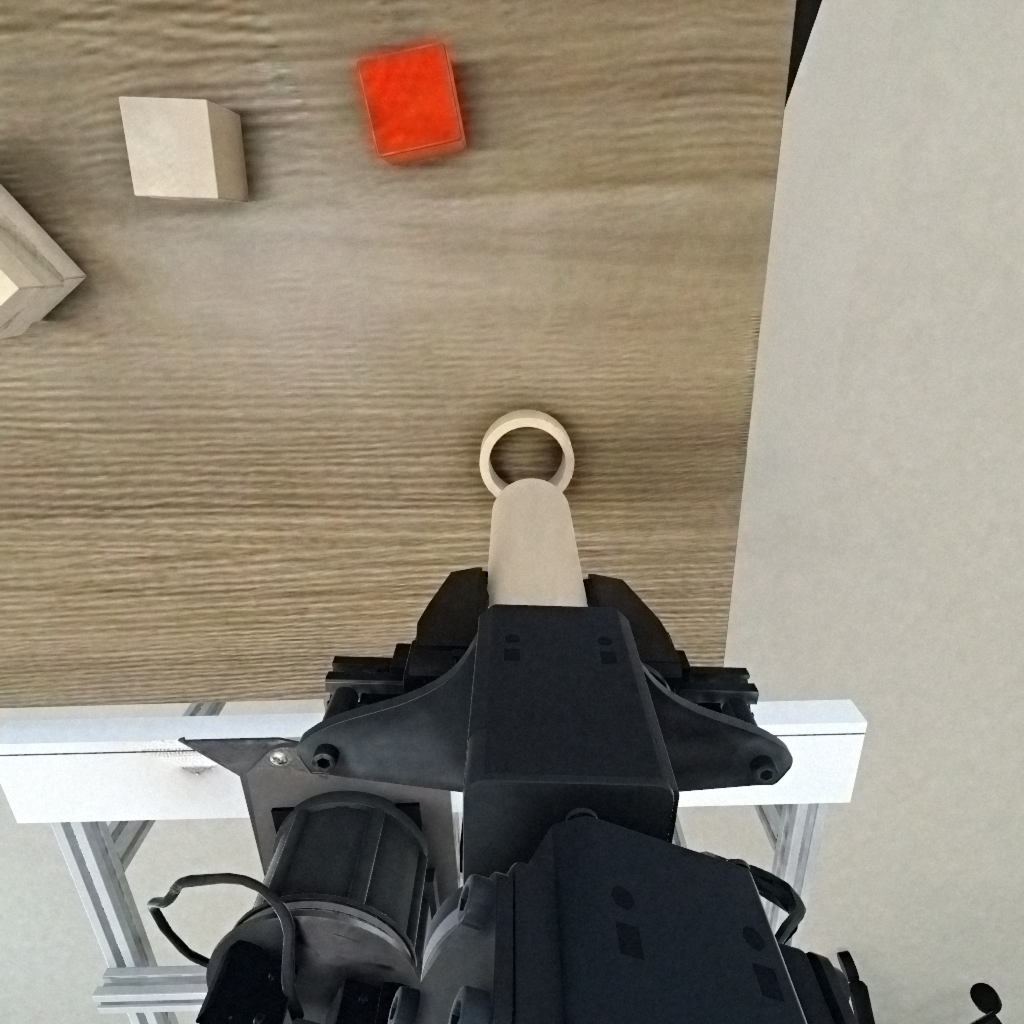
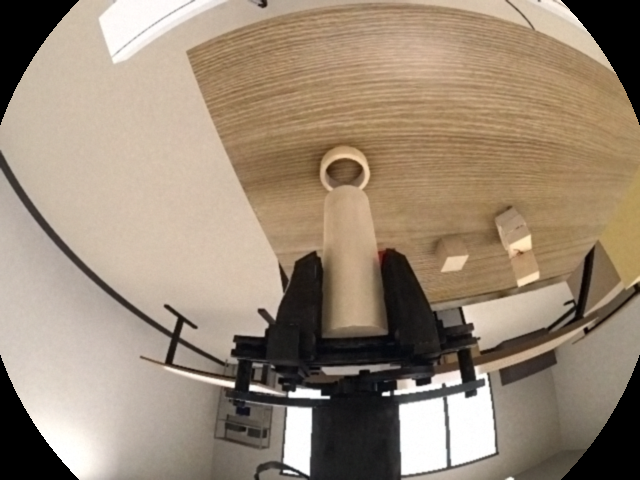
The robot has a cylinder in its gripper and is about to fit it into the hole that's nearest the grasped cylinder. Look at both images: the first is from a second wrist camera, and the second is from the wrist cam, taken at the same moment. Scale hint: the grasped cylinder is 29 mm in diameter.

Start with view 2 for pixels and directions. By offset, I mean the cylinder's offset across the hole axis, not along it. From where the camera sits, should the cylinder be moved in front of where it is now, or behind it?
behind
